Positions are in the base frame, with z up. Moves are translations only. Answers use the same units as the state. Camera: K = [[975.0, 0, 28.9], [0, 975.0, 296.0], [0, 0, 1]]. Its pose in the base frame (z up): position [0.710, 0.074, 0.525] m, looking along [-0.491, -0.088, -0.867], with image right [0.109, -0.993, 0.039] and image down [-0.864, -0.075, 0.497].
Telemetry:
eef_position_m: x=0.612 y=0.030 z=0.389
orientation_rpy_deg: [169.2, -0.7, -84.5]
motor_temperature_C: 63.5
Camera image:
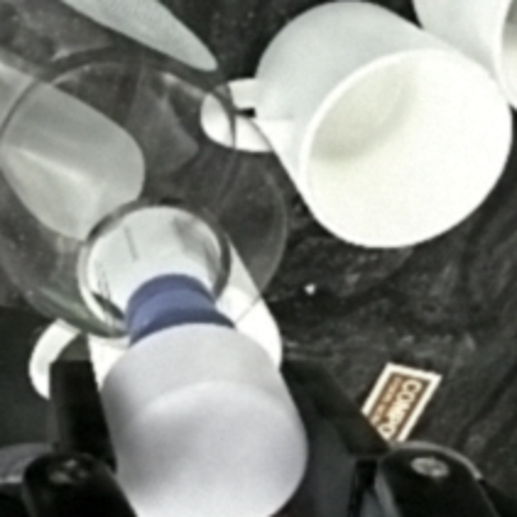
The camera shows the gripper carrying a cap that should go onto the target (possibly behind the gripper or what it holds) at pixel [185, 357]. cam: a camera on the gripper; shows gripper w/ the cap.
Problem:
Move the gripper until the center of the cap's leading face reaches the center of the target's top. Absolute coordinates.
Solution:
x=0.616 y=0.030 z=0.381

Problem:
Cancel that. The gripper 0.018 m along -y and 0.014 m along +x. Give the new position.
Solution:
x=0.626 y=0.012 z=0.389

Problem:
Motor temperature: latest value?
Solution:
63.5 C
